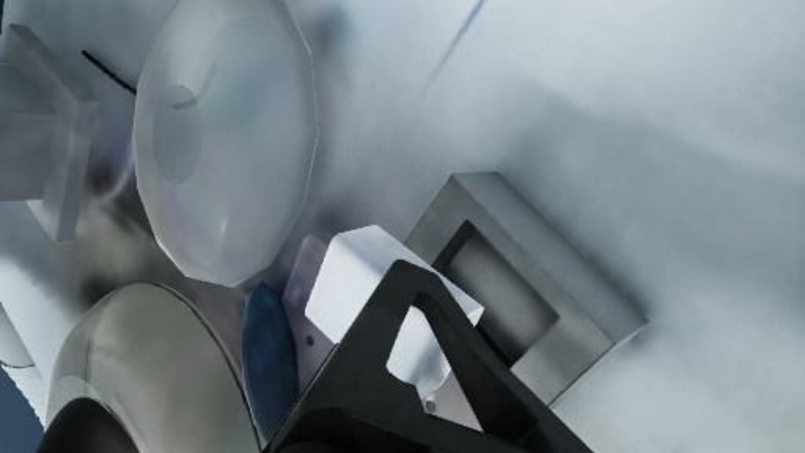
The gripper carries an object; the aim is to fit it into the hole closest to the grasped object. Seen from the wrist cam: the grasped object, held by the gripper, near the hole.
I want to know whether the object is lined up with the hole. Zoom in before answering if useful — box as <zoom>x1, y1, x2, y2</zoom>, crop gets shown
<zoom>280, 60, 630, 410</zoom>
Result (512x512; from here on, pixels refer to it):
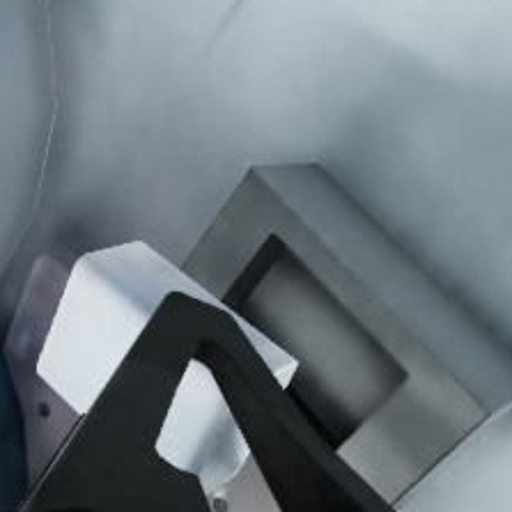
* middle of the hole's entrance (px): (296, 348)
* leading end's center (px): (190, 353)
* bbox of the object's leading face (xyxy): [98, 237, 300, 472]
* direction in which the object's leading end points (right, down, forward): [0.60, -0.17, 0.78]
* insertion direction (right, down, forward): [0.64, -0.09, 0.77]
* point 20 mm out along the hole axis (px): (248, 365)
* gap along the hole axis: 26.2 mm
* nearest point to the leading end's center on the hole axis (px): (232, 370)
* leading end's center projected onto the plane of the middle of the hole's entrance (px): (256, 333)

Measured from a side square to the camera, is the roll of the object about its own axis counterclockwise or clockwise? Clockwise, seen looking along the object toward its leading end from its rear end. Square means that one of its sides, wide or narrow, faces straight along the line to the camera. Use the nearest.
counterclockwise

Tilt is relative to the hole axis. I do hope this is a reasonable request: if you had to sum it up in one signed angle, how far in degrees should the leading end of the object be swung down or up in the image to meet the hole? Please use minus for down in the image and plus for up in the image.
-5°

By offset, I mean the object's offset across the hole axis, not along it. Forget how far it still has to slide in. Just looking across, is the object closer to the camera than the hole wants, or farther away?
farther away

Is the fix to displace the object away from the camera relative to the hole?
No

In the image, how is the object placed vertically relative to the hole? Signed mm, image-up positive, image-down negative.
+6.3 mm

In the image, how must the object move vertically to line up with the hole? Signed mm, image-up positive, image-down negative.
-6.3 mm

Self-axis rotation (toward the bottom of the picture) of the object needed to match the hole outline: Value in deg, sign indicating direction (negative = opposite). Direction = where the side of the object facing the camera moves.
10
